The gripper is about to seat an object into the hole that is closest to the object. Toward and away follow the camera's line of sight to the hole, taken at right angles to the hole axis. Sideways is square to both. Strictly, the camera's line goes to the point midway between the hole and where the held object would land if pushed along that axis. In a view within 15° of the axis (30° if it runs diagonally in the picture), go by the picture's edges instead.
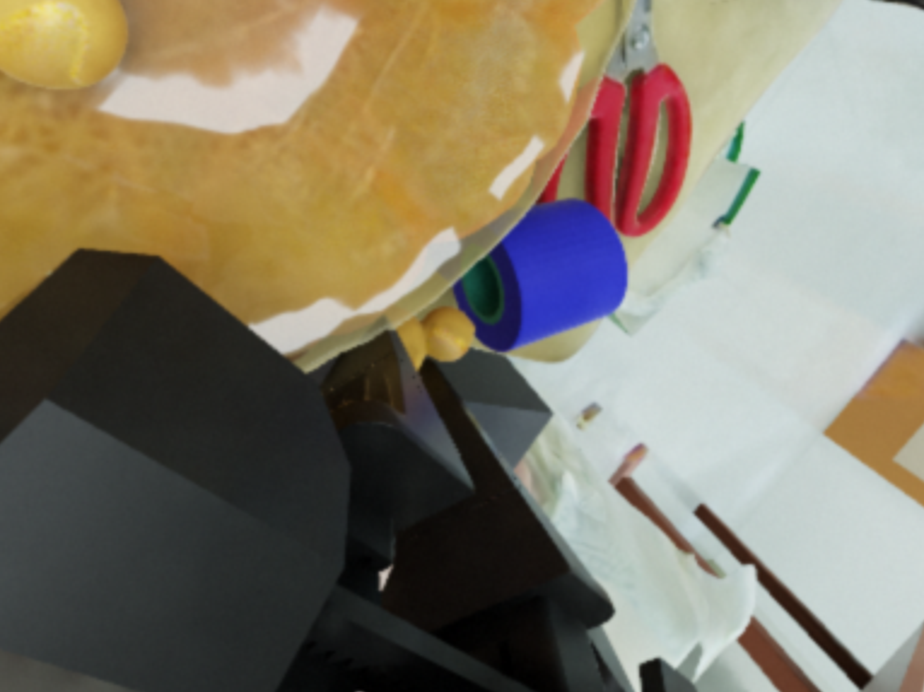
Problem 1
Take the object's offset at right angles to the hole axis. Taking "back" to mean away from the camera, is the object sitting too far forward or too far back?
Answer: too far forward
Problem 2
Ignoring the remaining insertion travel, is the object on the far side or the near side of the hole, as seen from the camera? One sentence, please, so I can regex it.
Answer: It is on the near side.
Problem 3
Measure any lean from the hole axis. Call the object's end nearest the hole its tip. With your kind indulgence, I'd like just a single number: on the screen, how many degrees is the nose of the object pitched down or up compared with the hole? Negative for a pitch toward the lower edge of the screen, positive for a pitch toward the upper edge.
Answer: -5°
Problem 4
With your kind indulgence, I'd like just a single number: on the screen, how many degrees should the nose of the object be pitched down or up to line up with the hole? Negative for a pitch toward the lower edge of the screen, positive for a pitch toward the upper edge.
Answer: +5°
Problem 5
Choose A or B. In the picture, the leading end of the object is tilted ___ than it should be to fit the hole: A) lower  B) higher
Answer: A
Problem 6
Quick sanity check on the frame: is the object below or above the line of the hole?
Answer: Below
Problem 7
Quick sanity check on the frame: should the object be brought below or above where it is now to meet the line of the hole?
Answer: Above
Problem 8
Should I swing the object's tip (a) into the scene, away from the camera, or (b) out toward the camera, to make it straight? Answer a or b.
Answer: a
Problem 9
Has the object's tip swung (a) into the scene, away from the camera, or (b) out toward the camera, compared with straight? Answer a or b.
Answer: b
